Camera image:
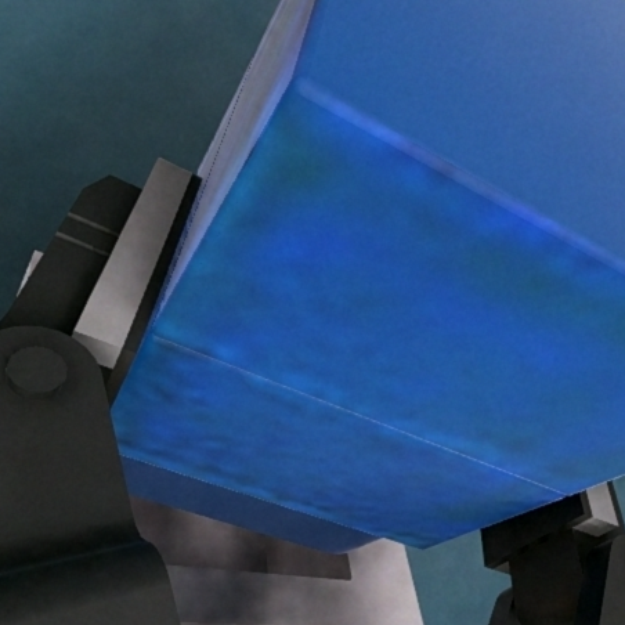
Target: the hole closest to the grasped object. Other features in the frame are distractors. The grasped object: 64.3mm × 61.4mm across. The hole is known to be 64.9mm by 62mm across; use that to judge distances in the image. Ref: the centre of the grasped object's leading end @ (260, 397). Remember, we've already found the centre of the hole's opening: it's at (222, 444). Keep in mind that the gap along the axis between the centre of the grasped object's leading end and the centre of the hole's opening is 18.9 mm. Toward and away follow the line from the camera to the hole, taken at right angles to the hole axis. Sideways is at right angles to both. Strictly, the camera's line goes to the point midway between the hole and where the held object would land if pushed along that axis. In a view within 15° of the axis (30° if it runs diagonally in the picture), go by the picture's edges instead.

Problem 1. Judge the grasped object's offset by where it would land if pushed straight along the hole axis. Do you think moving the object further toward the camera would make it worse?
No

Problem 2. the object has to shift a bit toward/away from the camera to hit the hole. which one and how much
toward, 1.1 mm

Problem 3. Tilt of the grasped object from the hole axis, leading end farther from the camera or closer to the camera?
Farther

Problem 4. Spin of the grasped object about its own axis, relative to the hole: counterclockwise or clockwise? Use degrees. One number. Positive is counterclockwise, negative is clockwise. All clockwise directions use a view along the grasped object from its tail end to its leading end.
-11

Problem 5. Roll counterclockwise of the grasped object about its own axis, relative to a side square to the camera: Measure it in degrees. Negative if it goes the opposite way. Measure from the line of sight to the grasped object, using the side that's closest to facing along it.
+28

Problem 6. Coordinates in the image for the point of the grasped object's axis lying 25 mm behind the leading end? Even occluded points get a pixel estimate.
(310, 347)

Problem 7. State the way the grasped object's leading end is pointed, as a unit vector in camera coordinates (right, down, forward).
[-0.48, 0.46, 0.74]

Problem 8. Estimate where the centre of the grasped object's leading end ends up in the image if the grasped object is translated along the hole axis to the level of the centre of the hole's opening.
(223, 441)

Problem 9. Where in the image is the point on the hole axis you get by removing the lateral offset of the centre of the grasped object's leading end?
(259, 400)
